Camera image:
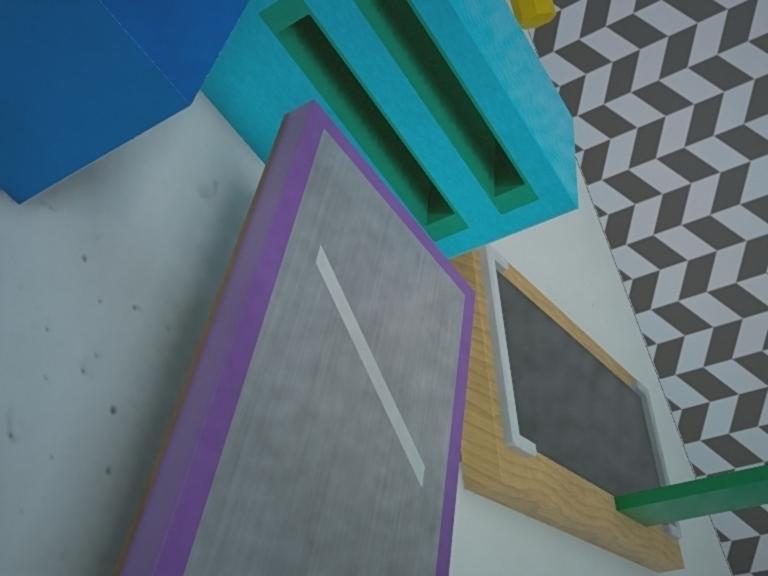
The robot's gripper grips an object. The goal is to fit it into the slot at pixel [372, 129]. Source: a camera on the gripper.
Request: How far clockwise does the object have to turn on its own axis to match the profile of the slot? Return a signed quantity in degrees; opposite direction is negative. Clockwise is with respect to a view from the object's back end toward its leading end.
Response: +1

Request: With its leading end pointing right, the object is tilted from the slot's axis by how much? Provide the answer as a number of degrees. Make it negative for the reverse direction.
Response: 0
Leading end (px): (387,211)
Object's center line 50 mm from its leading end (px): (353,374)
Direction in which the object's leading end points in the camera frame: [0.14, -0.73, 0.67]
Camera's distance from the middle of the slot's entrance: 23.1 cm
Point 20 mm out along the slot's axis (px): (362,174)
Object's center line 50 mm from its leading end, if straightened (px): (358,367)
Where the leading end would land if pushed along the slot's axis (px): (402,136)
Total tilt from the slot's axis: 3 degrees
